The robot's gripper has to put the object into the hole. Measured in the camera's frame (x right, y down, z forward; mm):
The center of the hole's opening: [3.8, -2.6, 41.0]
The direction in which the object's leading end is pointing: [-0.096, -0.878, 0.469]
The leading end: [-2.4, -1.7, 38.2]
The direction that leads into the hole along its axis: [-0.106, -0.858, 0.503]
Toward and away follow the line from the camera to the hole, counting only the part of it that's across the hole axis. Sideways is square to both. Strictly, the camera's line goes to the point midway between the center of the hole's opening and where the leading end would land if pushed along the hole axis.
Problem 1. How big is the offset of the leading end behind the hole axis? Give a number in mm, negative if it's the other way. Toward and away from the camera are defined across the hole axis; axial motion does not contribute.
-2.5

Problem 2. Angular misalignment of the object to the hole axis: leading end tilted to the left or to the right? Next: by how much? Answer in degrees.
1 degree right

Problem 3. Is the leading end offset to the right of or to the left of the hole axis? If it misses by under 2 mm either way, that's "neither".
left

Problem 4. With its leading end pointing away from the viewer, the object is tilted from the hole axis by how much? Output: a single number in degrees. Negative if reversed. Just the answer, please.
-2
